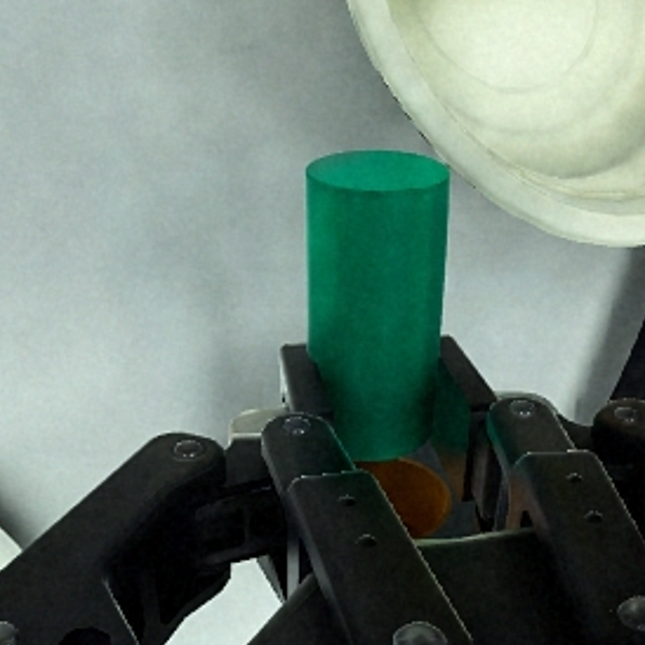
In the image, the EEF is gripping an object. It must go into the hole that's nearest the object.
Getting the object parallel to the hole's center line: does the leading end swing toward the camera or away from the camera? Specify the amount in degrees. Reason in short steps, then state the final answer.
Leading end at [370, 424]
50 mm back along its center line: [376, 214]
If it were straight, that would be at [379, 215]
The difference has a component of 1.2 px away from the camera
At about 1.79 px/mm, that's 1.2 / 1.79 = 0.7 mm
Its rear end leans asin(0.7 / 50) = 1° that way, so its leading end points toward the camera
Final answer: away, 1°
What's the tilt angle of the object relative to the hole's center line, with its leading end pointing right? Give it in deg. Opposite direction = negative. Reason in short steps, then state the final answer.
Leading end at [370, 424]
50 mm back along its center line: [376, 214]
If it were straight, that would be at [379, 215]
The difference has a component of 2.9 px left
At about 5.07 px/mm, that's 2.9 / 5.07 = 0.6 mm
Its rear end leans asin(0.6 / 50) = 1° that way, so its leading end points right
Final answer: 1
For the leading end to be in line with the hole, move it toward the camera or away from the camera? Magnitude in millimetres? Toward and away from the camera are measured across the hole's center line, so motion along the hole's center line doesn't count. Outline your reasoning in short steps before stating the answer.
Leading end at [370, 424], hole at [383, 497]
Gap along the axis ≈ 15.3 mm
Pushed straight in, it lands at [366, 475]
Its miss has a component of 20.6 px away from the camera
Scale that way ≈ 2.77 px/mm
Offset = 20.6 / 2.77 = 7.4 mm
Final answer: toward, 7.4 mm
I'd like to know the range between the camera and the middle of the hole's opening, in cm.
18.0 cm
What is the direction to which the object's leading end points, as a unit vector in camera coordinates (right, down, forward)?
[0.04, 0.92, 0.39]
